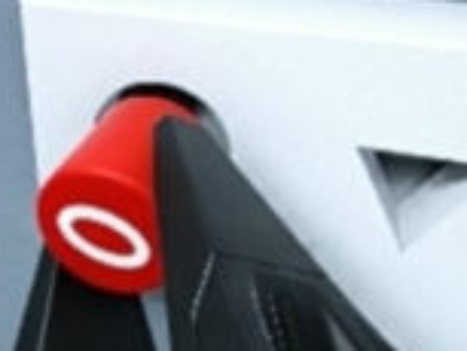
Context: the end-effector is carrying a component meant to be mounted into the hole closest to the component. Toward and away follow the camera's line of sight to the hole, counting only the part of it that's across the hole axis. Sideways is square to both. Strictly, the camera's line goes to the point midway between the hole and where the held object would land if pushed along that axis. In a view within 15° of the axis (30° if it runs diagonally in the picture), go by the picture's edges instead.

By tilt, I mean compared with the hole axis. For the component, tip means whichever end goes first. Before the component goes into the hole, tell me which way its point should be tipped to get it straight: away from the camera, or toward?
Away

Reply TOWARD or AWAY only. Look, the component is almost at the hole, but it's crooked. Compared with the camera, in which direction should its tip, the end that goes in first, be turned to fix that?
AWAY
